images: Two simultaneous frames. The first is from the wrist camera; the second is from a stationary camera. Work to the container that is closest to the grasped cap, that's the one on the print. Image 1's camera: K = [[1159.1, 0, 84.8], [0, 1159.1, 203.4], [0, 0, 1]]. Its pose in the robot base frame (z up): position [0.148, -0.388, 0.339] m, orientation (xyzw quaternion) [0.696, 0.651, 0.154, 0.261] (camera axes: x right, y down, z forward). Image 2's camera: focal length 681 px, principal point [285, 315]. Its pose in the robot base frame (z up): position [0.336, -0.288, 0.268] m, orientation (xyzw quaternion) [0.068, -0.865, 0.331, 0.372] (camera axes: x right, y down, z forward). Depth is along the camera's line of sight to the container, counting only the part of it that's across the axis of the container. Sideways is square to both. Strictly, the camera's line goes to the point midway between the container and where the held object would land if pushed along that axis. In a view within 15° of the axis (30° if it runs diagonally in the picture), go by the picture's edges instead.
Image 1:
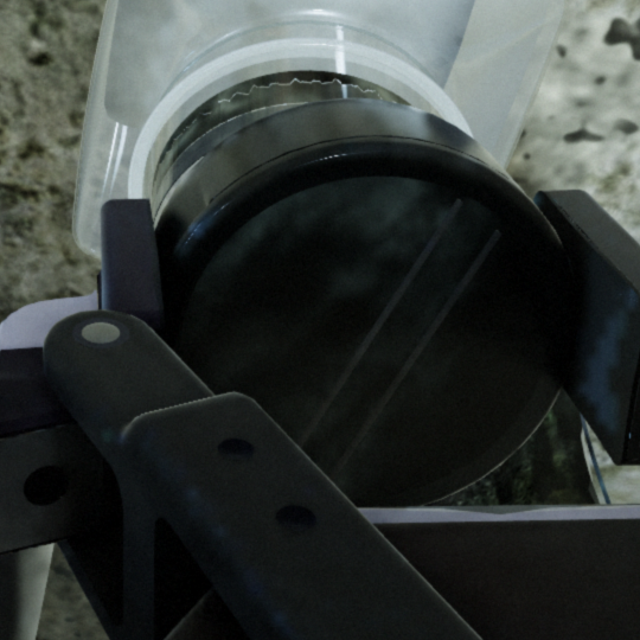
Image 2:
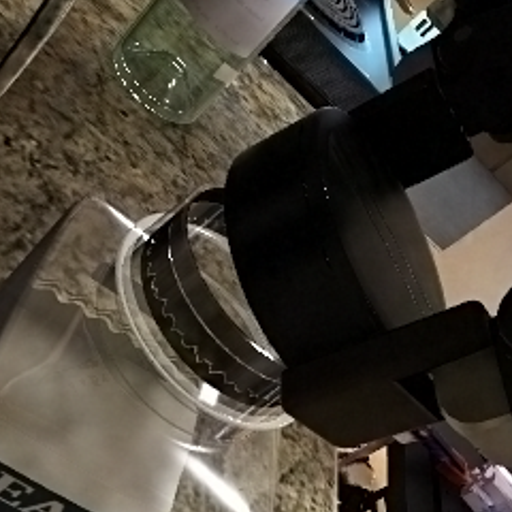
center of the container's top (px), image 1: [303, 256]
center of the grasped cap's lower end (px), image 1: [336, 279]
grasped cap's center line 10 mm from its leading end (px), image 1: [349, 312]
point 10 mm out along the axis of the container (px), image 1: [305, 299]
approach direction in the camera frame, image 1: [0.13, -0.56, 0.82]
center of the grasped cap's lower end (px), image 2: [305, 274]
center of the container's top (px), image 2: [274, 275]
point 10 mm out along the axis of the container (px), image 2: [307, 248]
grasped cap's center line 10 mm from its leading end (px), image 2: [348, 255]
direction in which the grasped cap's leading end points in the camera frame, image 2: [-0.83, 0.34, 0.45]
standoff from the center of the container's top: 7.3 mm
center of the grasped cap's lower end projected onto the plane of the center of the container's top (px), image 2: [281, 293]
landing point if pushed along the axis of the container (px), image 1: [333, 249]
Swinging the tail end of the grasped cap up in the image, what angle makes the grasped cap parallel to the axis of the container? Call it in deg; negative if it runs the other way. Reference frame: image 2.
14
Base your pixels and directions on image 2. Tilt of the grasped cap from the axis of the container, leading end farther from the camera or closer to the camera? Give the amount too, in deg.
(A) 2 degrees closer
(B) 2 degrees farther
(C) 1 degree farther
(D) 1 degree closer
A
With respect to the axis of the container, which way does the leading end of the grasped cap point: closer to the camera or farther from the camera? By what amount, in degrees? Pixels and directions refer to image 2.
2 degrees closer
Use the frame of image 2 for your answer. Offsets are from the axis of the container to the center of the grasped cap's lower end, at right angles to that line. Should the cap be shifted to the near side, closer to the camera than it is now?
No
